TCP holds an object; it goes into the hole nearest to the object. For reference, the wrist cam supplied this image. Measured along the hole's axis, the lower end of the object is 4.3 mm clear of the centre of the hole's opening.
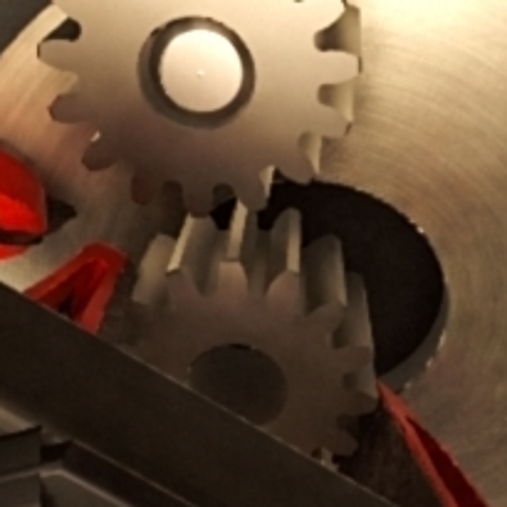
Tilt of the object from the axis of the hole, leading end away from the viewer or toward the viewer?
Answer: away
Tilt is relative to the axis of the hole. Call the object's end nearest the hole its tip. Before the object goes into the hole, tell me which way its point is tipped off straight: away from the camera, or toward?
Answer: Away
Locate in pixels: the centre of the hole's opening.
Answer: (305, 307)
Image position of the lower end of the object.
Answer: (246, 310)
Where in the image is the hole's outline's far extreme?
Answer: (288, 414)
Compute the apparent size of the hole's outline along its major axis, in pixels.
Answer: 280
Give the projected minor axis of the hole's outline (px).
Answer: 233
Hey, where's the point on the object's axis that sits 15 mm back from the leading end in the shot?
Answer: (240, 353)
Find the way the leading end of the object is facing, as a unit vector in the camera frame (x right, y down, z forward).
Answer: [0.07, -0.34, 0.94]
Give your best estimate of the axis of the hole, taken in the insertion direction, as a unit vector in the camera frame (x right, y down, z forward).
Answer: [0.12, -0.45, 0.88]
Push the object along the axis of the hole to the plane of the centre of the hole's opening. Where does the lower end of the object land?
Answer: (249, 297)
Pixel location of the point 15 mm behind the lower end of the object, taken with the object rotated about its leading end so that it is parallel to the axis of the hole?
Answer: (236, 362)
